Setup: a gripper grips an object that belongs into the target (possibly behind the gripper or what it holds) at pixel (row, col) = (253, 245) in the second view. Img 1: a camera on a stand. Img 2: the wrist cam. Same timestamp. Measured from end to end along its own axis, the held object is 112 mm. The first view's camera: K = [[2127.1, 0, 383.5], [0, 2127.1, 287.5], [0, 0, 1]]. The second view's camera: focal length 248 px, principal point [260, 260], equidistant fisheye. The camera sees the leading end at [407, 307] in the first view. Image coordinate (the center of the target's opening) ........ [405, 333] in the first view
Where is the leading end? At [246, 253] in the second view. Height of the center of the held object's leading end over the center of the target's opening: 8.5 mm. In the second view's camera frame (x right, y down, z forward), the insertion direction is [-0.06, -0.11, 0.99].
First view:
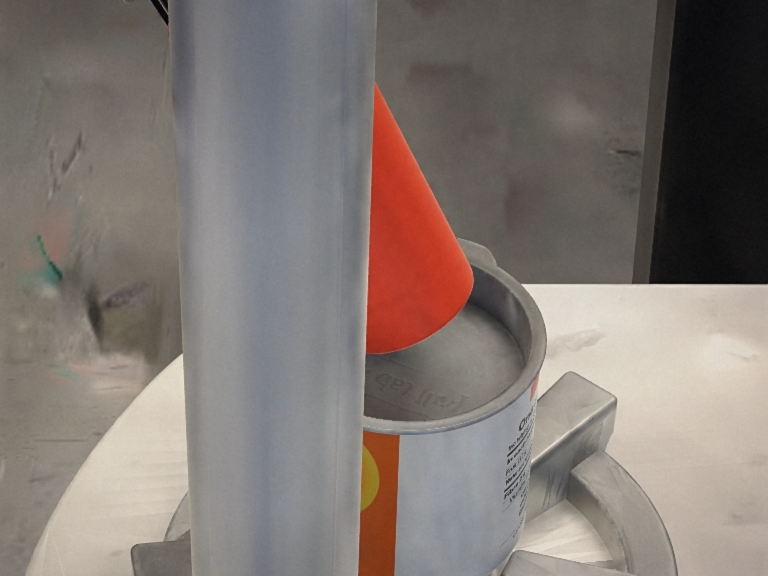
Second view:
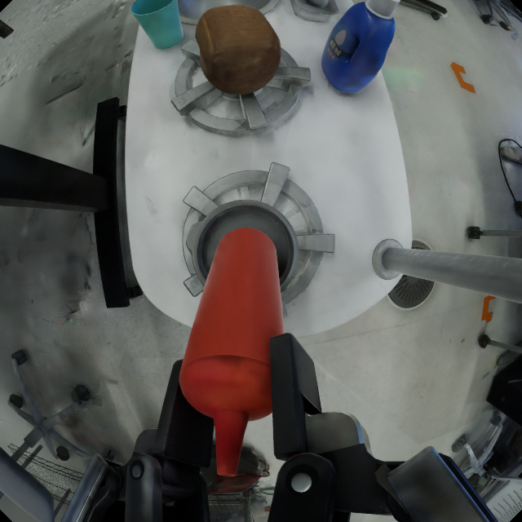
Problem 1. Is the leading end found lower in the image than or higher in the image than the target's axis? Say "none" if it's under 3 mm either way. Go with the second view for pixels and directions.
none
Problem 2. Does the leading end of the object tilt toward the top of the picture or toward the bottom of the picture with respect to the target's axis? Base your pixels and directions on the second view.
Up
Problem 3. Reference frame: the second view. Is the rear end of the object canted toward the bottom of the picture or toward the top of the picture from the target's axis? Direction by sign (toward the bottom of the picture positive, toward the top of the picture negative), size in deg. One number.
26
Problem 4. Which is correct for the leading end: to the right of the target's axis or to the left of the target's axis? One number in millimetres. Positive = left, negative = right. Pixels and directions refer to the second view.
-0.6
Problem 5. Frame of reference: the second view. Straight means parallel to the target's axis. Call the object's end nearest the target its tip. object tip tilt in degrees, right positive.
3
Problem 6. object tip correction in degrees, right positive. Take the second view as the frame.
-3
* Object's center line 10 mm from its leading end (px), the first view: [389, 274]
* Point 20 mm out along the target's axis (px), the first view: [406, 266]
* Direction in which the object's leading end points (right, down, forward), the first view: [0.42, 0.75, 0.51]
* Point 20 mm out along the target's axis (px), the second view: [245, 256]
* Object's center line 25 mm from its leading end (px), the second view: [243, 279]
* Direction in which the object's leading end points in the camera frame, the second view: [0.00, -0.53, 0.85]
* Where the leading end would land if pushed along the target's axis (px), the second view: [246, 252]
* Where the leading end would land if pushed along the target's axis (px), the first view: [406, 334]
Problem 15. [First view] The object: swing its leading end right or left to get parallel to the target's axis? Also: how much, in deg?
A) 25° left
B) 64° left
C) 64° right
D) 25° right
A
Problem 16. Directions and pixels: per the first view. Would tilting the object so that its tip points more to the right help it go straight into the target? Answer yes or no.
no
